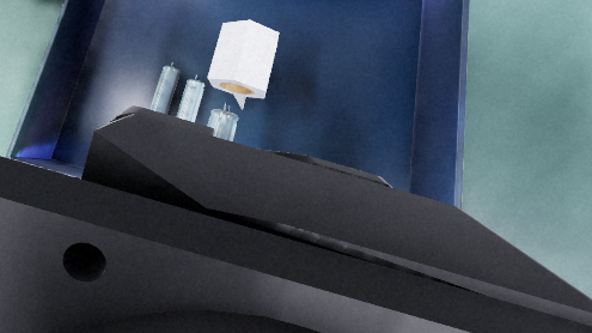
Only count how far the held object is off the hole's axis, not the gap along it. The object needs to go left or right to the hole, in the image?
Right

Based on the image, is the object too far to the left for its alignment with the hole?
Yes
